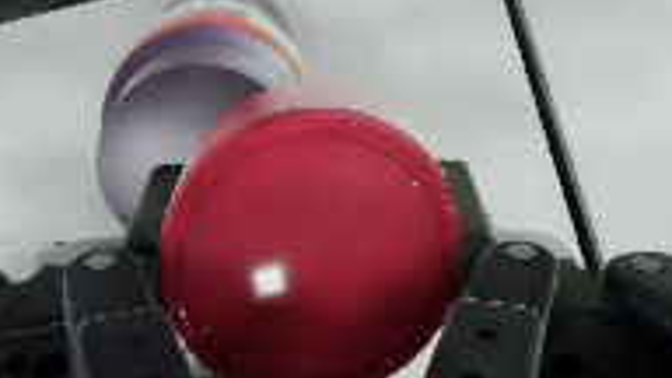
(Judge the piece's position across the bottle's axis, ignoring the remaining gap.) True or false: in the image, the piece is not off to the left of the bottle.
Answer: True
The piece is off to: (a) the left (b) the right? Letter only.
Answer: b
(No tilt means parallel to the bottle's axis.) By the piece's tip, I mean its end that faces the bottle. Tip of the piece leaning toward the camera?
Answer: No
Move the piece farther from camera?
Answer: No
